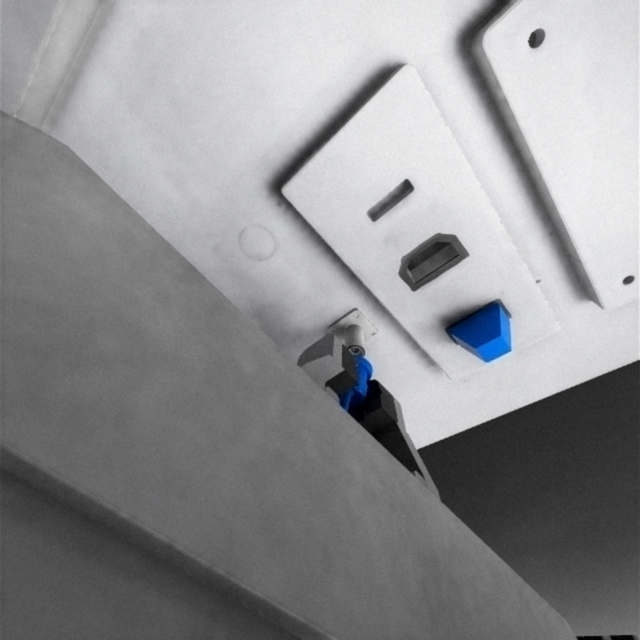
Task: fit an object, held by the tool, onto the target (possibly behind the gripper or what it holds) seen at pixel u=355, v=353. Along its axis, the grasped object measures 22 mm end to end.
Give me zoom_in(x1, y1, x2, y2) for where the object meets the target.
zoom_in(310, 320, 420, 430)
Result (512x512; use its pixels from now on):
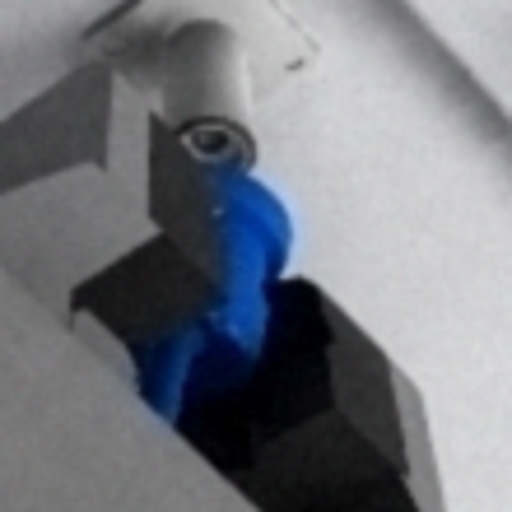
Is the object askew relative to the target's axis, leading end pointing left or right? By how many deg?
Right, 15°
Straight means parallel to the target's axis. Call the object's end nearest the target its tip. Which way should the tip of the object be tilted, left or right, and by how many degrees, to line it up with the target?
Left, 15 degrees
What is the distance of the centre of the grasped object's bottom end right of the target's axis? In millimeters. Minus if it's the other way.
0
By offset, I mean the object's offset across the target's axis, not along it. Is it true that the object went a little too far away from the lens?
Yes
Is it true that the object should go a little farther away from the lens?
No
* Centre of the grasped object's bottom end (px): (210, 217)
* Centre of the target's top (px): (210, 156)
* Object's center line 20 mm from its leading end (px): (155, 404)
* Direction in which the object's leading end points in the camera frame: [0.30, -0.61, 0.74]
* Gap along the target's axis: 6 mm
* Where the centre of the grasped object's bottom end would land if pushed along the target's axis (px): (206, 168)
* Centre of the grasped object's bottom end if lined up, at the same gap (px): (214, 204)
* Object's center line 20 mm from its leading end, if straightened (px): (223, 402)
